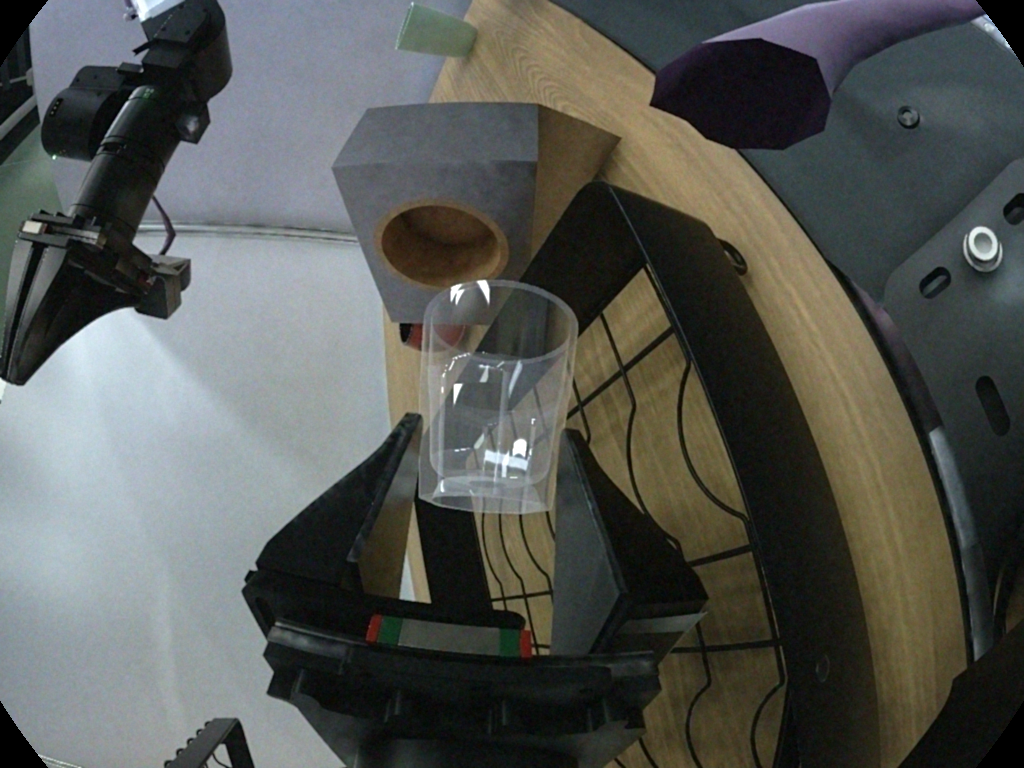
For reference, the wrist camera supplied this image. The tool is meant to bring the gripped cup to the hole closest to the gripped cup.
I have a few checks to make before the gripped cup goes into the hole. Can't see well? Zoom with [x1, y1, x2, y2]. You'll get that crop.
[210, 50, 730, 570]
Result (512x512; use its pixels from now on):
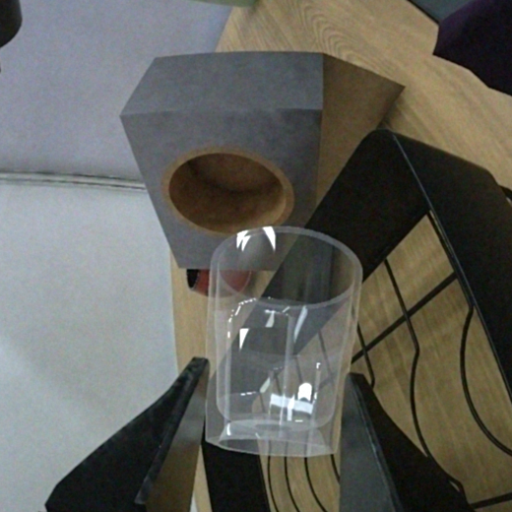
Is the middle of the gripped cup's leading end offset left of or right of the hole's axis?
Right
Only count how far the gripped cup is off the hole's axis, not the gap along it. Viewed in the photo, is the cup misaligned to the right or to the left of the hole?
Right
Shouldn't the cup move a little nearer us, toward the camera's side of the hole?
No
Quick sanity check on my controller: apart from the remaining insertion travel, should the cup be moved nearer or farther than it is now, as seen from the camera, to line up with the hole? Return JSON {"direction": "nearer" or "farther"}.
{"direction": "farther"}
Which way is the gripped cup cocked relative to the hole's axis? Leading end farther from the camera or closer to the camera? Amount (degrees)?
Closer, 1°
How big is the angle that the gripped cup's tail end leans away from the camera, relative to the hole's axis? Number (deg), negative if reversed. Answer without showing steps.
+1
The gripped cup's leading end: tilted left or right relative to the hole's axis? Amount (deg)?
Right, 1°
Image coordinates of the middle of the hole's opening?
(226, 197)
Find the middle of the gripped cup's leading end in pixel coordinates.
(286, 273)
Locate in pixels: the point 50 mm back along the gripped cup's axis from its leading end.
(276, 387)
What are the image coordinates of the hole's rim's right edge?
(285, 205)
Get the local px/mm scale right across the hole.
1.8
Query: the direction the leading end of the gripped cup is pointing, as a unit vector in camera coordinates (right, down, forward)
[0.06, -0.91, 0.41]
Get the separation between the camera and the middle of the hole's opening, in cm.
22.9 cm
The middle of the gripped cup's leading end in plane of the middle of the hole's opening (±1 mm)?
No
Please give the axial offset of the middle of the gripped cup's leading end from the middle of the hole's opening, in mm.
59.8 mm
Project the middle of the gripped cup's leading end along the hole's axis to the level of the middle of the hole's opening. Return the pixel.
(293, 176)
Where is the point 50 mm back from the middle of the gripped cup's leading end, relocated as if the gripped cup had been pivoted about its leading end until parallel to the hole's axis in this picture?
(277, 387)
